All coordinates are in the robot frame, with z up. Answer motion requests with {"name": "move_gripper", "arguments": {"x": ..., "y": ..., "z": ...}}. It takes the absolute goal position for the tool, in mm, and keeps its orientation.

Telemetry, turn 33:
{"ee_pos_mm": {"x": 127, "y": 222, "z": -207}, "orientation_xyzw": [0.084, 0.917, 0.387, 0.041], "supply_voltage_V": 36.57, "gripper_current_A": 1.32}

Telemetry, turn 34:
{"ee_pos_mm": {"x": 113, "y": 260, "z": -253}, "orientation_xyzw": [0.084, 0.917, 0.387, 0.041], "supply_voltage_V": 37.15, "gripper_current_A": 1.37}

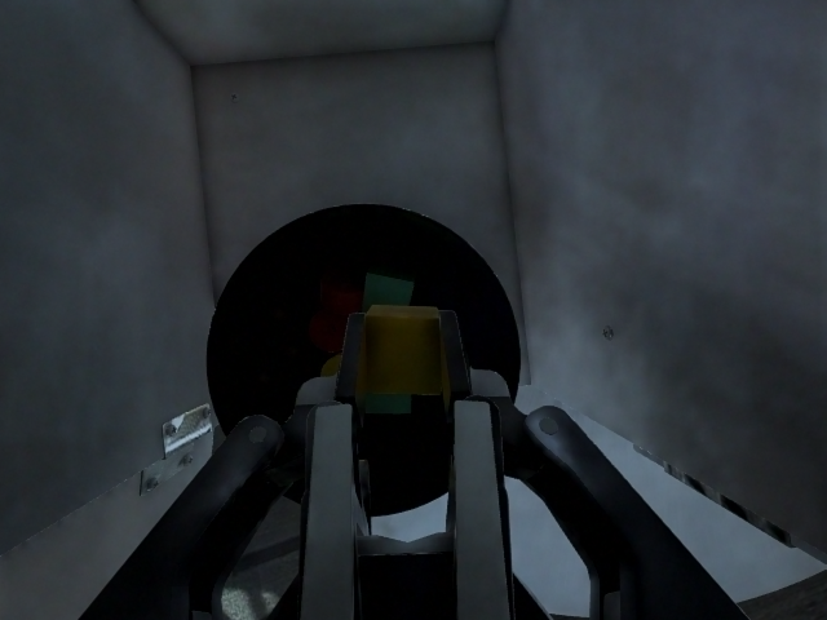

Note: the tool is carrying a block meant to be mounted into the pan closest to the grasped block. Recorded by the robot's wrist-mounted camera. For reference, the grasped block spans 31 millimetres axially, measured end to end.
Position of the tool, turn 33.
{"x": 127, "y": 222, "z": -207}
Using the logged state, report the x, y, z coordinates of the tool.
{"x": 113, "y": 260, "z": -253}
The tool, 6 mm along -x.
{"name": "move_gripper", "arguments": {"x": 107, "y": 260, "z": -253}}
